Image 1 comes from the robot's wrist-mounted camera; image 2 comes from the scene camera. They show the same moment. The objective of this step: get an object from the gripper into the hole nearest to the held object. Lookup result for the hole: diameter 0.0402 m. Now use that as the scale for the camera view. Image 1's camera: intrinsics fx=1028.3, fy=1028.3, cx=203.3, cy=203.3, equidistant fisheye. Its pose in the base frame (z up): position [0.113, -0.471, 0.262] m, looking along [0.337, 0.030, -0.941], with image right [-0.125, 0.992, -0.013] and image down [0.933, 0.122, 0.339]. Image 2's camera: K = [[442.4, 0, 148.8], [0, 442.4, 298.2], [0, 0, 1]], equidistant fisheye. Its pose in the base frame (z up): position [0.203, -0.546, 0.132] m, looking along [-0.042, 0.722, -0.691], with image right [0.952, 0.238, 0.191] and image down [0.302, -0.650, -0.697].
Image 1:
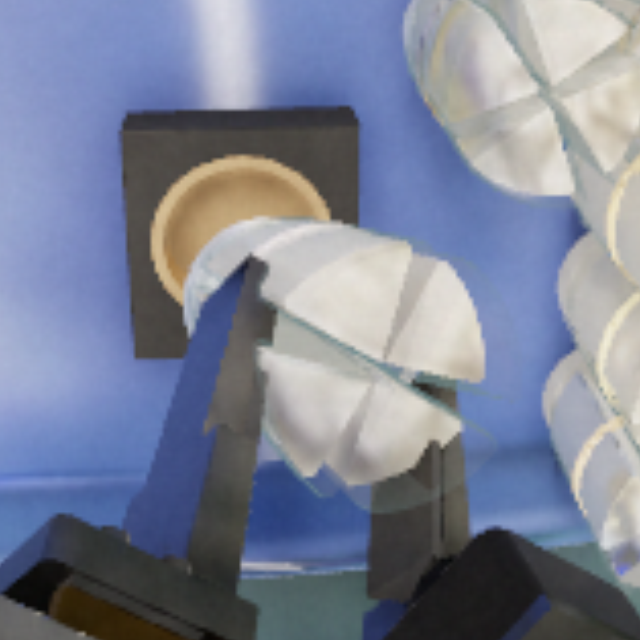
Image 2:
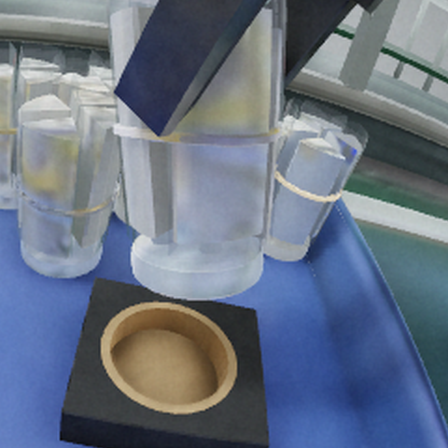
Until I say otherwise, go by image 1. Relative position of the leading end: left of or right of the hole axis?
Right
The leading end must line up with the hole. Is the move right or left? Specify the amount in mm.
Left, 3.7 mm
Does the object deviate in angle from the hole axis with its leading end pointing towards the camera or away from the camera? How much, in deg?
Away, 14°
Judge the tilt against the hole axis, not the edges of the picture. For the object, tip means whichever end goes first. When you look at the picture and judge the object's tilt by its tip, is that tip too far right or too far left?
The tip is too far left.
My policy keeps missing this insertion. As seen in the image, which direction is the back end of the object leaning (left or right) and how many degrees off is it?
Right, 15 degrees
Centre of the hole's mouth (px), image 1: [242, 243]
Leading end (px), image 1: [262, 298]
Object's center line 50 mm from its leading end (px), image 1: [341, 346]
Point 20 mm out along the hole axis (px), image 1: [244, 275]
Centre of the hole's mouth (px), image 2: [170, 352]
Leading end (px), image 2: [197, 270]
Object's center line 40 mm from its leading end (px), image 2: [197, 127]
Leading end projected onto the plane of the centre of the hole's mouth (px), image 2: [170, 344]
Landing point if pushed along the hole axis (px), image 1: [256, 242]
